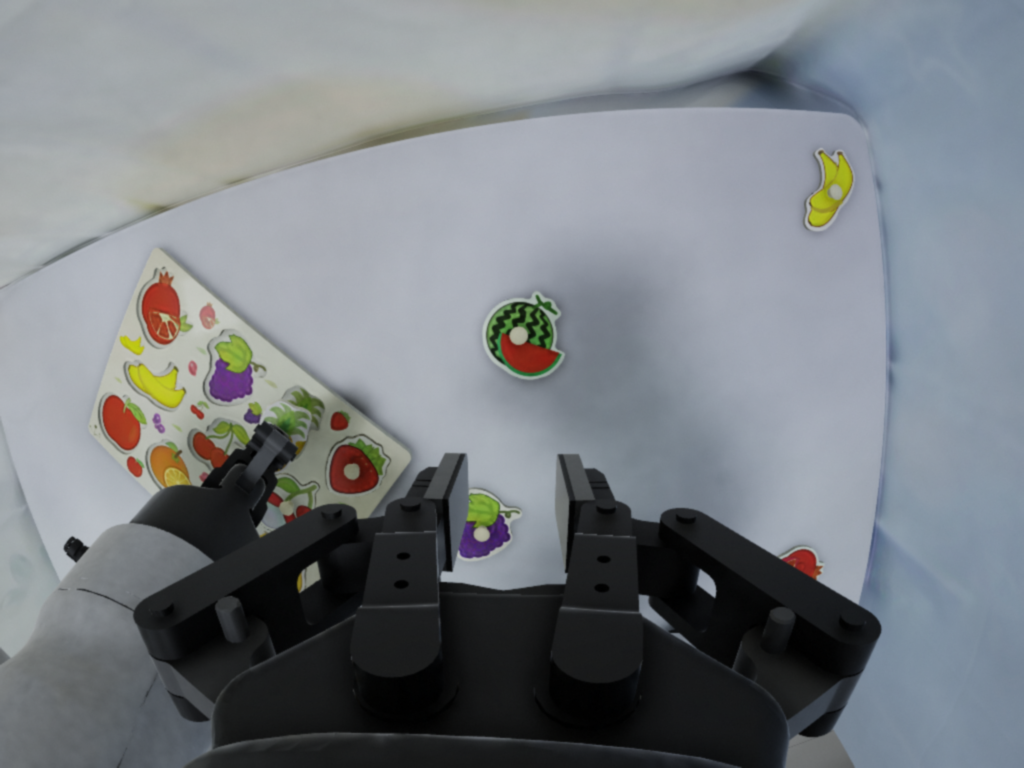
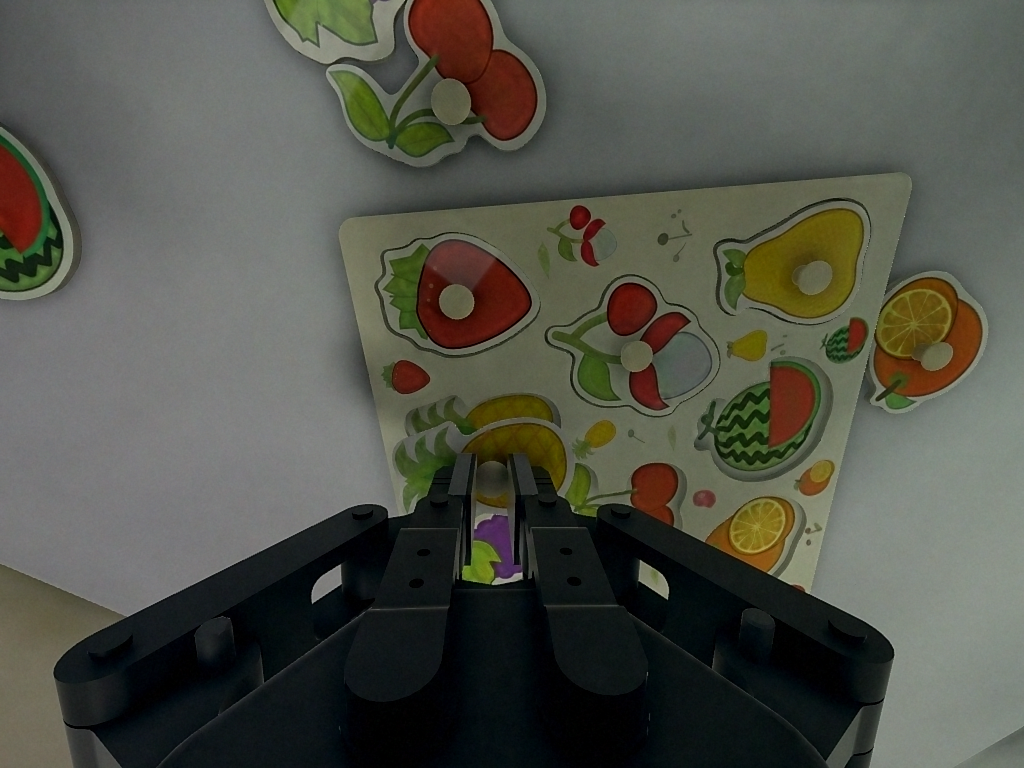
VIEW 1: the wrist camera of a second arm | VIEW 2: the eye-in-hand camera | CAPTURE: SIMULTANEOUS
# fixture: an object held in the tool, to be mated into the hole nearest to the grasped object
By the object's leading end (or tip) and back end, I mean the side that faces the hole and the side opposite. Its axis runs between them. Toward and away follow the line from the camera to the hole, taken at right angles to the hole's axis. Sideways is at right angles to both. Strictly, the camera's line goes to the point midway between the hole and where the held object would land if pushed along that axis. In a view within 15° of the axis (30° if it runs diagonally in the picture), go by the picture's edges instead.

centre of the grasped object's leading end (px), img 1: [278, 438]
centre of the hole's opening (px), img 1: [292, 425]
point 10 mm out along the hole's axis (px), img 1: [286, 429]
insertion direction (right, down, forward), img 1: [0.02, -0.22, 0.98]
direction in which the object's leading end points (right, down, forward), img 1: [-0.28, -0.45, 0.85]
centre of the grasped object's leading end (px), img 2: [485, 466]
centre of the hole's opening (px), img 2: [485, 435]
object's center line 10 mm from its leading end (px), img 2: [485, 471]
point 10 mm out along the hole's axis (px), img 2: [485, 446]
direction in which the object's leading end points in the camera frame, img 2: [-0.06, 0.03, 1.00]
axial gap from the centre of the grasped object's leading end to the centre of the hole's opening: 29.4 mm
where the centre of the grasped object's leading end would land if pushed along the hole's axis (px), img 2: [484, 431]
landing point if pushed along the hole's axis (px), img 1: [294, 426]
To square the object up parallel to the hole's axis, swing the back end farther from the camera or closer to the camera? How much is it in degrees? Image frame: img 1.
7.0 deg farther
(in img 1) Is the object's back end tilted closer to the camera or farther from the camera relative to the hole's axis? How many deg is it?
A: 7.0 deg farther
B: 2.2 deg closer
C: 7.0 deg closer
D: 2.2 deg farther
C
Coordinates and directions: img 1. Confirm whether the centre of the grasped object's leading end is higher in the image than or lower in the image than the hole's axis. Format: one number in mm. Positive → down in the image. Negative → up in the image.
1.8
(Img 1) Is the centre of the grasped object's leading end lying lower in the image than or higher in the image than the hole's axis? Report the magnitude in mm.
1.8 mm lower
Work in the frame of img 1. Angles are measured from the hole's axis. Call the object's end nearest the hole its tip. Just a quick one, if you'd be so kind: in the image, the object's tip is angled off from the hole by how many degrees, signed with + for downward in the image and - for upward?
-22.0°
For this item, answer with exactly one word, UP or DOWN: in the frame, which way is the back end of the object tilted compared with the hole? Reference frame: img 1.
DOWN
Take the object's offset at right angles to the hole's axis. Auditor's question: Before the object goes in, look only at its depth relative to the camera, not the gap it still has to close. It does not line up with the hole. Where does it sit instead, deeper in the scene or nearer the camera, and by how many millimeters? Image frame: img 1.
Nearer the camera, 0.8 mm
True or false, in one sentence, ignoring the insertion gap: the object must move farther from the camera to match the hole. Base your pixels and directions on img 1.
True, it must move farther from the camera.
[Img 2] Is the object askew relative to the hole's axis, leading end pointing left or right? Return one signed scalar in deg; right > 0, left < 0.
0.4
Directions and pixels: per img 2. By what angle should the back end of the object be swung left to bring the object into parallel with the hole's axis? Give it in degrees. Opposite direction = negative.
-0.4
